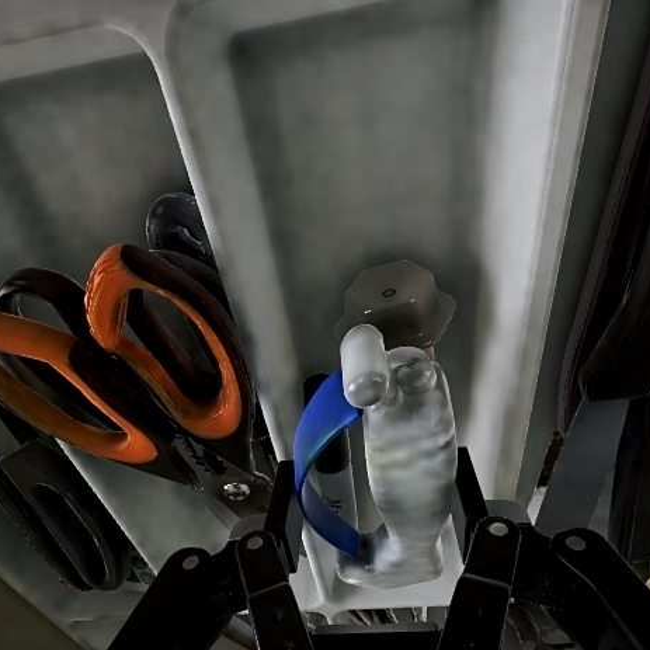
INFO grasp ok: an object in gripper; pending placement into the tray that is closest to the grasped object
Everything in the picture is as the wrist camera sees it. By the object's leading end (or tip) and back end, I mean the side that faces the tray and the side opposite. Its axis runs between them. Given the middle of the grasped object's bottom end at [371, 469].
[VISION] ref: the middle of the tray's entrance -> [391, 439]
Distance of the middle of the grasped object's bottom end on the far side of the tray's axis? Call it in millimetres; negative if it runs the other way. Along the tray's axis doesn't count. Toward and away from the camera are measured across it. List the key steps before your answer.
Leading end at [371, 469], tray at [391, 439]
Gap along the axis ≈ 12.5 mm
Pushed straight in, it lands at [370, 448]
Its miss has a component of 6.5 px farther from the camera
Scale that way ≈ 1.8 px/mm
Offset = 6.5 / 1.8 = 3.6 mm
Final answer: 3.6
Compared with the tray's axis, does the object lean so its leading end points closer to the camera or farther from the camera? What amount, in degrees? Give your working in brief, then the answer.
If it were straight, the object would be seen about 45° from end-on
It's seen about 54° from end-on
Its back end leans 54 - 45 = 9° farther from the camera, so its leading end points closer to the camera
Final answer: 9° closer
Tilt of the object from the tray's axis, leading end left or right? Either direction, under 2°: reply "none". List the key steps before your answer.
Leading end at [371, 469]
20 mm back along its center line: [373, 512]
If it were straight, that would be at [373, 508]
The difference has a component of 0.7 px left
At about 2.74 px/mm, that's 0.7 / 2.74 = 0.3 mm
Its back end leans asin(0.3 / 20) = 1° that way, so its leading end points right
Final answer: none
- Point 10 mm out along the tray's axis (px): [393, 456]
